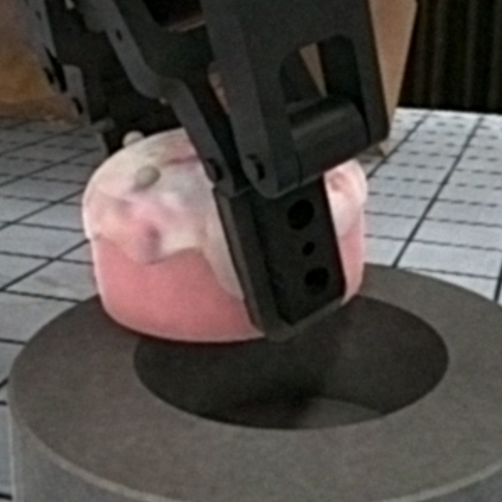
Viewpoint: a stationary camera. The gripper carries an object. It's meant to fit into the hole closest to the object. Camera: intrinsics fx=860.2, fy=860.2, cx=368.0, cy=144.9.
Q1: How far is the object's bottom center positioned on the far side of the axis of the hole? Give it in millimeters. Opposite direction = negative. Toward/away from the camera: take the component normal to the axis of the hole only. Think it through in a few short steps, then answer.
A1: Bottom at x=235, y=286, hole at x=293, y=346
Gap along the axis ≈ 3.1 mm
Pushed straight in, it lands at x=235, y=298
Its miss has a component of 49.3 px farther from the camera
Scale that way ≈ 1.75 px/mm
Offset = 49.3 / 1.75 = 28.2 mm
Final answer: 28.2
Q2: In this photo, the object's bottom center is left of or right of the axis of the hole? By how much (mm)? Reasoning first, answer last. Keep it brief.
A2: Bottom at x=235, y=286, hole at x=293, y=346
Gap along the axis ≈ 3.1 mm
Pushed straight in, it lands at x=235, y=298
Its miss has a component of 58.8 px left
Scale that way ≈ 4.25 px/mm
Offset = 58.8 / 4.25 = 13.8 mm
Final answer: Left, 13.8 mm
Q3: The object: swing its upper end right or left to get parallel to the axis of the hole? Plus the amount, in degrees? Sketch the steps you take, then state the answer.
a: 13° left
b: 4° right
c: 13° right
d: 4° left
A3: Bottom at x=235, y=286
50 mm back along its center line: x=220, y=90
If it were straight, that would be at x=236, y=89
The difference has a component of 15.3 px left
At about 4.27 px/mm, that's 15.3 / 4.27 = 3.6 mm
Its upper end leans asin(3.6 / 50) = 4° that way, so its bottom points right
Final answer: b
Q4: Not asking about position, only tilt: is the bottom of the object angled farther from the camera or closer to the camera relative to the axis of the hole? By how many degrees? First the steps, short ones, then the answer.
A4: If it were straight, the object would be seen about 68° from end-on
It's seen about 66° from end-on
Its upper end leans 68 - 66 = 2° closer to the camera, so its bottom points farther from the camera
Final answer: Farther, 2°
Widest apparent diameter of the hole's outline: 315 px
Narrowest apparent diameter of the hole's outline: 142 px
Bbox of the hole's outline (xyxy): [133, 288, 448, 430]
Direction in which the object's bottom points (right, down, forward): [0.03, 0.97, 0.26]
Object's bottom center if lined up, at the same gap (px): x=293, y=333
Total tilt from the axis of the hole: 5°
